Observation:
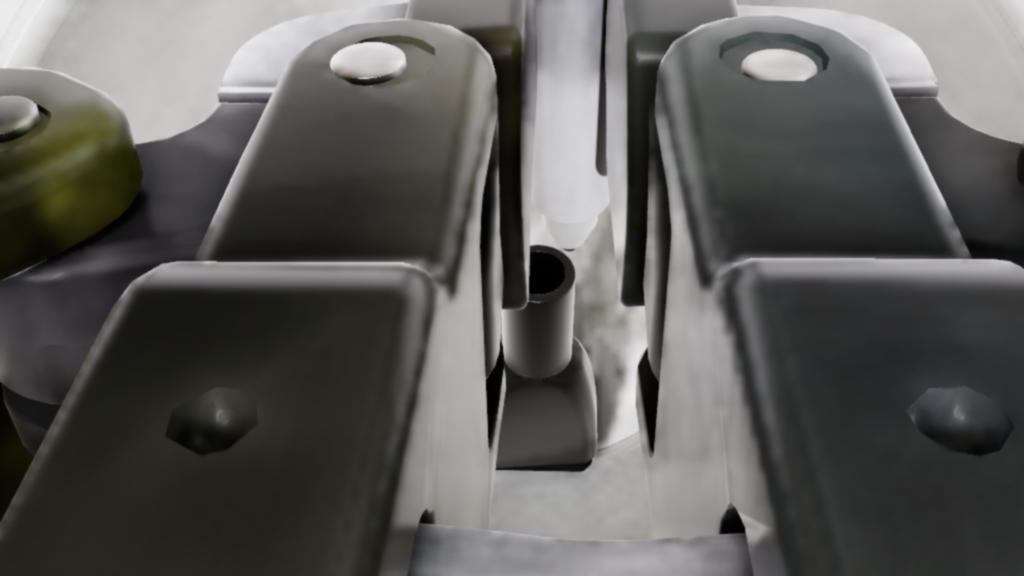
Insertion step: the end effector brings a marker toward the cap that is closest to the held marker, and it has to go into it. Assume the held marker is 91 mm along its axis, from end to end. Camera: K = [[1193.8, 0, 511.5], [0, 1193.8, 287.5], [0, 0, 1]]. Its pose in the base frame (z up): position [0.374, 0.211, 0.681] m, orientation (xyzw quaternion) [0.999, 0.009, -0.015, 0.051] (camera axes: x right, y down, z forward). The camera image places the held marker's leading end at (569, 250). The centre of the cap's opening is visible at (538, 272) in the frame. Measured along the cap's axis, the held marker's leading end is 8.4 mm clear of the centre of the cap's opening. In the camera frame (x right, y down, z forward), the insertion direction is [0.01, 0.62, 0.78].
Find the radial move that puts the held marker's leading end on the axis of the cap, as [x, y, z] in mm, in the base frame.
[-4.0, 2.2, -2.1]
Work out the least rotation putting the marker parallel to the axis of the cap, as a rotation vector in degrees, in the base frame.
[-12, 1, -1]
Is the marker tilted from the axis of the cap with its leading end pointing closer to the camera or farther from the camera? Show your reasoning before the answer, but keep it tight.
If it were straight, the marker would be seen about 40° from end-on
It's seen about 28° from end-on
Its tail end leans 40 - 28 = 12° closer to the camera, so its leading end points farther from the camera
Answer: Farther
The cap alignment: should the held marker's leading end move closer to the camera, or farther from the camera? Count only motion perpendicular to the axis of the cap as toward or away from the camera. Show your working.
Leading end at (569, 250), cap at (538, 272)
Gap along the axis ≈ 8.4 mm
Pushed straight in, it lands at (567, 290)
Its miss has a component of 17.3 px closer to the camera
Scale that way ≈ 5.83 px/mm
Offset = 17.3 / 5.83 = 3.0 mm
Answer: Farther
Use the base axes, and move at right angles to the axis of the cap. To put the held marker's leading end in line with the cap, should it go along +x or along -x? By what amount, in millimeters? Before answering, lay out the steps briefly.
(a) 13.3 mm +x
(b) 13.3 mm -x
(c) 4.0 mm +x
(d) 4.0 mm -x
Move right ≈ -4.0 mm, along [1.00, -0.01, 0.01]
Move farther from the camera ≈ 3.0 mm, along [0.01, 0.72, -0.70]
x: -4.0 × 1.0 + 3.0 × 0.01 = -4.0 mm
Answer: d
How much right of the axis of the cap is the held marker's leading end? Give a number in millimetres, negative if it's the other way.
4.0
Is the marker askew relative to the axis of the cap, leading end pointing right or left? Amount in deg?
1° right
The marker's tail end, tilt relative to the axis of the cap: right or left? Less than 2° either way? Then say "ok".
ok
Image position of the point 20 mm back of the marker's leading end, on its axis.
(570, 167)
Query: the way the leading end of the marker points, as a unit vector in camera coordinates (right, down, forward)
[0.03, 0.44, 0.90]
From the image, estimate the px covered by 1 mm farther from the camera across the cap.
5.8
